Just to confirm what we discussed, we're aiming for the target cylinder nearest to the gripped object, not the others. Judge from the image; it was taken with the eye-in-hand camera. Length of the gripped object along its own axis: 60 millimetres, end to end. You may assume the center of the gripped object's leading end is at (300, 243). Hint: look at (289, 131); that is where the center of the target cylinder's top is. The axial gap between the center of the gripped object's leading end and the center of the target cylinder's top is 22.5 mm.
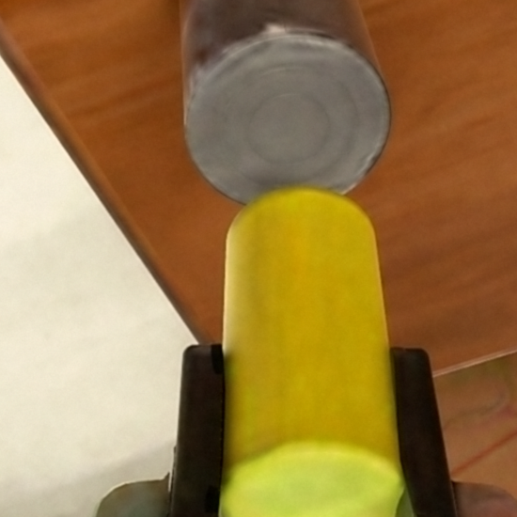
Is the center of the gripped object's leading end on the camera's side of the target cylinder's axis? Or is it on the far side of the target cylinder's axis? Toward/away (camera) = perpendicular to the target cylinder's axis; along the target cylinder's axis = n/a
Far side
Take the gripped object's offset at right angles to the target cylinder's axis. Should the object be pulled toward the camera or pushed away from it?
pulled
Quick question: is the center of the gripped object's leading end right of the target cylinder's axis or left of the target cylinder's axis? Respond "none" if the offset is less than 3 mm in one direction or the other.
none
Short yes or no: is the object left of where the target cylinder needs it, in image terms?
Yes
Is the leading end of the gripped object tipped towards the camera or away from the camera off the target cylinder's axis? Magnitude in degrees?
0 degrees
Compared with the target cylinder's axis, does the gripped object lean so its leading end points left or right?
Right
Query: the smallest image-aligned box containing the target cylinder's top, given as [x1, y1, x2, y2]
[184, 34, 392, 212]
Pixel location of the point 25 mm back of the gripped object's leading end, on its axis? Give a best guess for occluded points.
(305, 336)
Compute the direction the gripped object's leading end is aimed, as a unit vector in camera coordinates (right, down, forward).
[-0.01, -0.76, 0.65]
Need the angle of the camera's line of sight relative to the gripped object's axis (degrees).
42
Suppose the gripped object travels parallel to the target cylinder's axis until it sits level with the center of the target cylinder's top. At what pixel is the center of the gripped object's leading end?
(289, 174)
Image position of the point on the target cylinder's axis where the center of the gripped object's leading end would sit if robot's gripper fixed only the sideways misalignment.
(301, 199)
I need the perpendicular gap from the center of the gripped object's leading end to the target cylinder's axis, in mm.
11
